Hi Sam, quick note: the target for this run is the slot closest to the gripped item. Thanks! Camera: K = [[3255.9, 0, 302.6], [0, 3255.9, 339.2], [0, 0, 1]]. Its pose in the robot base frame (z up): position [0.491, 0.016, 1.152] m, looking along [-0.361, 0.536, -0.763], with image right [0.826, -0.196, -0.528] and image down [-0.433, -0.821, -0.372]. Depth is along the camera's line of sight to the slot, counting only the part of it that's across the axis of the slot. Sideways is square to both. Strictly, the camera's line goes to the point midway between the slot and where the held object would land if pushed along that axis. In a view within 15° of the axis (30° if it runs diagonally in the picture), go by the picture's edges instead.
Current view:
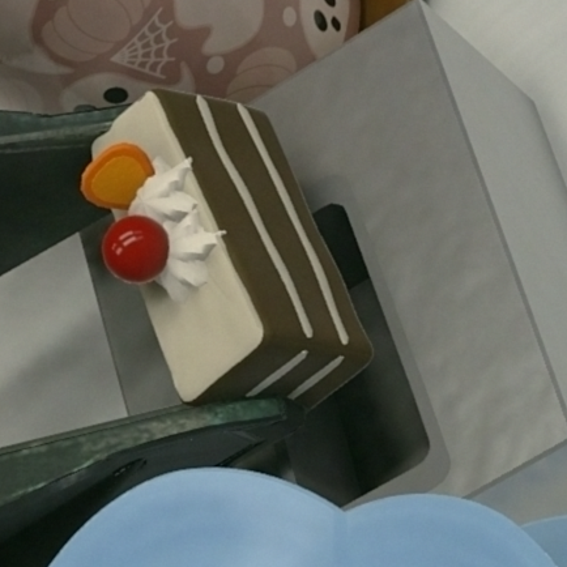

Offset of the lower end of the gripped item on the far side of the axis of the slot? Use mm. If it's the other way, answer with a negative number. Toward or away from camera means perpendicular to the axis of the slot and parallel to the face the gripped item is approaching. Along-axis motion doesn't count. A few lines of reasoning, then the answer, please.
Leading end at x=284, y=264, slot at x=327, y=356
Gap along the axis ≈ 9.2 mm
Pushed straight in, it lands at x=308, y=281
Its miss has a component of 60.3 px away from the camera
Scale that way ≈ 3.63 px/mm
Offset = 60.3 / 3.63 = 16.6 mm
Answer: 16.6
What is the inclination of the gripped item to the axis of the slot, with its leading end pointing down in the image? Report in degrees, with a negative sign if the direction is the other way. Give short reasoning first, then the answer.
Leading end at x=284, y=264
50 mm back along its center line: x=116, y=229
If it were straight, that would be at x=150, y=165
The difference has a component of 71.9 px down in the image
At about 5.05 px/mm, that's 71.9 / 5.05 = 14.2 mm
Its back end leans asin(14.2 / 50) = 16° that way, so its leading end points up in the image
Answer: -16
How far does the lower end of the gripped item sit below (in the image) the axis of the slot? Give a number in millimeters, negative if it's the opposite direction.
-10.4
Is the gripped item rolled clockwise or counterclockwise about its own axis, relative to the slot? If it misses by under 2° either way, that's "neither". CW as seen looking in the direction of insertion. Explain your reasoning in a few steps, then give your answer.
Across its leading end, its midline runs from x=233, y=140 to x=338, y=393
Matched to the slot, that would run from x=234, y=140 to x=337, y=393
So it's rolled about 0°
Answer: neither
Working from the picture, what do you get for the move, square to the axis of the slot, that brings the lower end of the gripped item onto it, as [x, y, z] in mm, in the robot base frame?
[0.4, -19.6, 0.0]
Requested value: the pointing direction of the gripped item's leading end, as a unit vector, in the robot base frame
[0.23, 0.17, -0.96]
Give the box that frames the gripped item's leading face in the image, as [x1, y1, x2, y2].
[205, 118, 372, 416]
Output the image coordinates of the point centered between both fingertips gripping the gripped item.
x=236, y=245
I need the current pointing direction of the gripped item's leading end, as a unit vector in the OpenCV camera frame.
[0.66, 0.12, 0.74]
